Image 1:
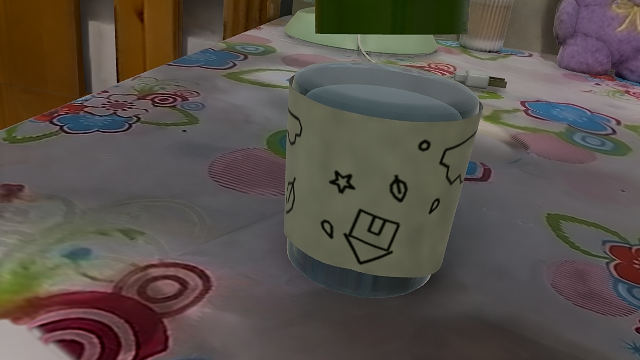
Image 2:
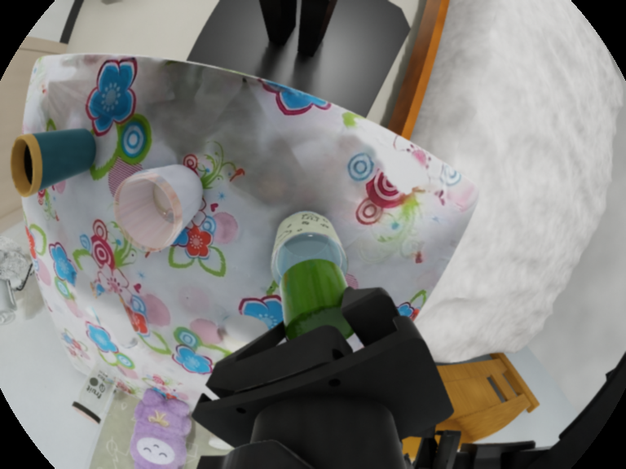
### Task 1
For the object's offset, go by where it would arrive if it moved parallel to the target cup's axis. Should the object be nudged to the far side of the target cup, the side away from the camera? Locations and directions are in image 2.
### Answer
No
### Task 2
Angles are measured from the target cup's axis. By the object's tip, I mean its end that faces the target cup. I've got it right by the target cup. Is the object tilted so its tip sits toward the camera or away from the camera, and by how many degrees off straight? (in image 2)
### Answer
Tip toward the camera, 10°
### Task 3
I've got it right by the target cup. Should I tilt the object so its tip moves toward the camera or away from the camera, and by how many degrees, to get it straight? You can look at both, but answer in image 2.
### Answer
Tip away from the camera, 10°
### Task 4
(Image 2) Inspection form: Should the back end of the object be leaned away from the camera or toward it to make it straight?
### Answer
The back end should be leaned 10° toward the camera.
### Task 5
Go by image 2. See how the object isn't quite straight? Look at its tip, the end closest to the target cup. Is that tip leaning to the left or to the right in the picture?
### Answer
Left
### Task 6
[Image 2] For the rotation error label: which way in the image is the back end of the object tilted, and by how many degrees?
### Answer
Right, 4°
